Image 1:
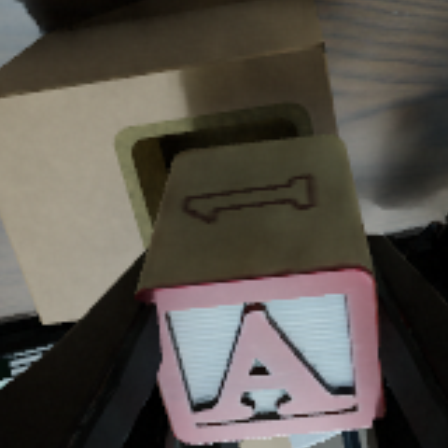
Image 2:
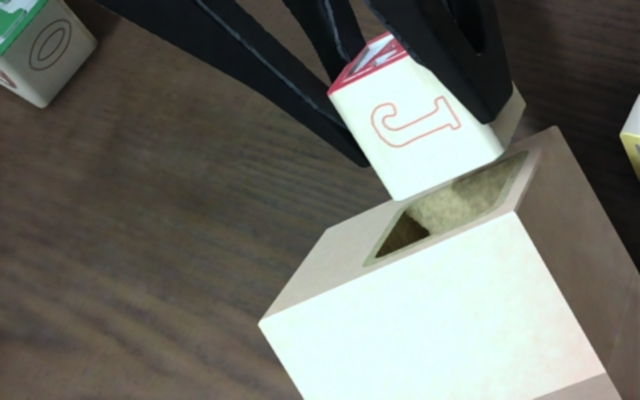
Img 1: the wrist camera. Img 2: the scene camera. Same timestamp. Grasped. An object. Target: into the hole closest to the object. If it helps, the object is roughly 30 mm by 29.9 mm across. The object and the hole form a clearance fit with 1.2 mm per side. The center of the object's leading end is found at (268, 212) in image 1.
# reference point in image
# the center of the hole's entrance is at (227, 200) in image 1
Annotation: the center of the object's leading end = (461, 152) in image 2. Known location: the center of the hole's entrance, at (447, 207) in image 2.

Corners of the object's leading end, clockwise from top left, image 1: (169, 150), (344, 130), (356, 267), (200, 283)
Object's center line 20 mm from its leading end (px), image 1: (267, 301)
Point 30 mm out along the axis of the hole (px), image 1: (209, 317)
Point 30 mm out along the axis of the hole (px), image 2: (383, 98)
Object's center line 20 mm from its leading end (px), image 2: (417, 81)
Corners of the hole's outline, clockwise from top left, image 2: (406, 206), (519, 155), (492, 208), (371, 261)
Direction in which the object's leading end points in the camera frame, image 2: [0.52, 0.81, 0.27]
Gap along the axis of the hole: 10 mm
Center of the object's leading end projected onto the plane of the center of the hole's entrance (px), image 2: (481, 188)
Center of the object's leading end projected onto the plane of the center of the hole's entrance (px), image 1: (269, 182)
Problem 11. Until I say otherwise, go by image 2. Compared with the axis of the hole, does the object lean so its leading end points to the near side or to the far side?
Far side
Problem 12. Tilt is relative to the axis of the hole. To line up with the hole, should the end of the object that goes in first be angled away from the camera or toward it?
toward
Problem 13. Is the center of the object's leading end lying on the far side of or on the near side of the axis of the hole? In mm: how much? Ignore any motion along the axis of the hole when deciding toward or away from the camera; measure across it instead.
Near side, 1 mm
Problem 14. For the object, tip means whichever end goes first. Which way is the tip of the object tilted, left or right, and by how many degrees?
Right, 2 degrees
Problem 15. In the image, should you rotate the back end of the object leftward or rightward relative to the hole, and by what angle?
Rightward, 2°
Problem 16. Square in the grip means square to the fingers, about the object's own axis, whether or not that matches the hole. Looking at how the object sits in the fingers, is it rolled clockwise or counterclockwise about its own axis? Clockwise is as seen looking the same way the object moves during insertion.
Counterclockwise
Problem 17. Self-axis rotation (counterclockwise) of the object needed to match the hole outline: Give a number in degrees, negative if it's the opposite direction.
2
